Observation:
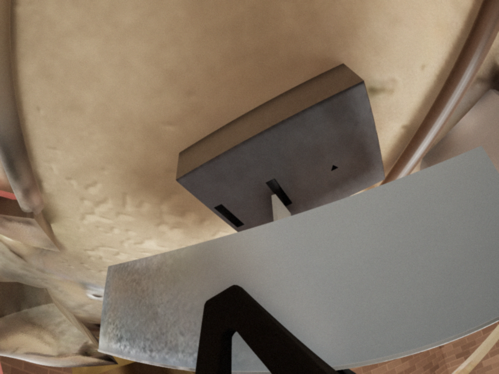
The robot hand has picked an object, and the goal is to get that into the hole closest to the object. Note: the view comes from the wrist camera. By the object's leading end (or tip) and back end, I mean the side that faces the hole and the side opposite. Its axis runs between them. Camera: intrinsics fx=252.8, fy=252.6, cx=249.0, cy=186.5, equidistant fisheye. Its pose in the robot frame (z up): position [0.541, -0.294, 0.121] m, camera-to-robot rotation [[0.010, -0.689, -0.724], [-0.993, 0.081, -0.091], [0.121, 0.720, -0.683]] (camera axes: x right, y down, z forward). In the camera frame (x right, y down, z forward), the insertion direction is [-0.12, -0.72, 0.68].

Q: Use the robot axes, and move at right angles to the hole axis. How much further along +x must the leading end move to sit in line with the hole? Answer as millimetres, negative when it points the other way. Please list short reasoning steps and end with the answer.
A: Move right ≈ 0.8 mm, along [0.27, -0.96, 0.00]
Move to the far side ≈ -8.6 mm, along [-0.96, -0.27, 0.00]
x: 0.8 × 0.27 + -8.6 × -0.96 = 8.5 mm
So: 8.5
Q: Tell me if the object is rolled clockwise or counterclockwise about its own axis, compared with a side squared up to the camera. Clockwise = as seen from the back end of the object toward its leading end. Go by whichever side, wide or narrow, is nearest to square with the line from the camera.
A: counterclockwise
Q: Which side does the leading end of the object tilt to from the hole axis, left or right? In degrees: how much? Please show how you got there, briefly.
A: Leading end at (281, 204)
50 mm back along its center line: (290, 283)
If it were straight, that would be at (300, 279)
The difference has a component of 10.8 px left
At about 1.95 px/mm, that's 10.8 / 1.95 = 5.5 mm
Its back end leans asin(5.5 / 50) = 6° that way, so its leading end points right
So: 6° right
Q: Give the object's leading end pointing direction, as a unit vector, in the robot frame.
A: [0.09, -0.09, -0.99]
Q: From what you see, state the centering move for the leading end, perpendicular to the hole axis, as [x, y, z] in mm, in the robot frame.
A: [8.5, 1.6, 0.0]
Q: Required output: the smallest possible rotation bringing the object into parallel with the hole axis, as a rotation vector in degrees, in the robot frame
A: [5, 5, 0]
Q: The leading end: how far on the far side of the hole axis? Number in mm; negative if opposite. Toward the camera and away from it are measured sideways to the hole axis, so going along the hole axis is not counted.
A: 8.6
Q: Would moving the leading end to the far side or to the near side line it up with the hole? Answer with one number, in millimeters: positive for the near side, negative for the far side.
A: 8.6
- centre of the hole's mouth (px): (279, 193)
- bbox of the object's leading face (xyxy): [271, 193, 290, 214]
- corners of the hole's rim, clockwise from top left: (265, 182), (274, 178), (292, 203), (284, 206)
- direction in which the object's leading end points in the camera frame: [-0.03, -0.78, 0.62]
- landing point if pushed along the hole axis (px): (280, 202)
